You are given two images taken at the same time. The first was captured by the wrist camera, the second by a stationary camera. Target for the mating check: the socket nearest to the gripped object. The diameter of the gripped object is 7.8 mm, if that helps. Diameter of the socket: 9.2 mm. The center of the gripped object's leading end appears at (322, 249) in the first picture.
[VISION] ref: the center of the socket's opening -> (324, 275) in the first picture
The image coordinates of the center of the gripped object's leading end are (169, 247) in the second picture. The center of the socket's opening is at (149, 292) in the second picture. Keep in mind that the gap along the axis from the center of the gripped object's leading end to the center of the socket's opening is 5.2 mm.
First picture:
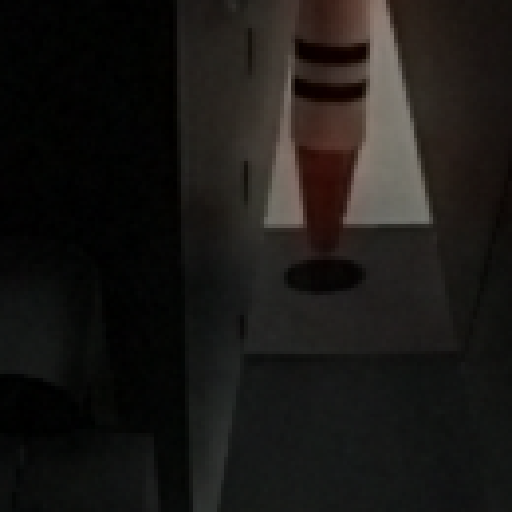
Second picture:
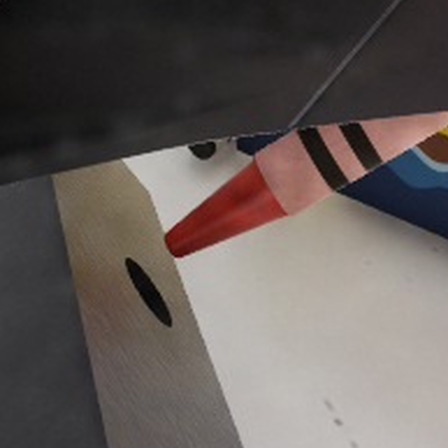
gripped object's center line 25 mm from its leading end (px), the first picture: (332, 30)
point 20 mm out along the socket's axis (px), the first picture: (315, 111)
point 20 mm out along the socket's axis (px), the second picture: (297, 192)
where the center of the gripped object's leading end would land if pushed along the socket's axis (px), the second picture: (130, 273)
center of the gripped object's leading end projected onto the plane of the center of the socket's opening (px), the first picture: (324, 290)
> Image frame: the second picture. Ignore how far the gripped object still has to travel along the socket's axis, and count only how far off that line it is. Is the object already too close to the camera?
Yes
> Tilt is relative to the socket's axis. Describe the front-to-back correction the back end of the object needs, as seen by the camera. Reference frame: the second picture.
Leaning away from the camera
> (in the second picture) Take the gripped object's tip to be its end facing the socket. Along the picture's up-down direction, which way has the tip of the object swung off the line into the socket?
Upward
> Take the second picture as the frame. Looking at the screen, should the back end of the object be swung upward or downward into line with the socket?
upward
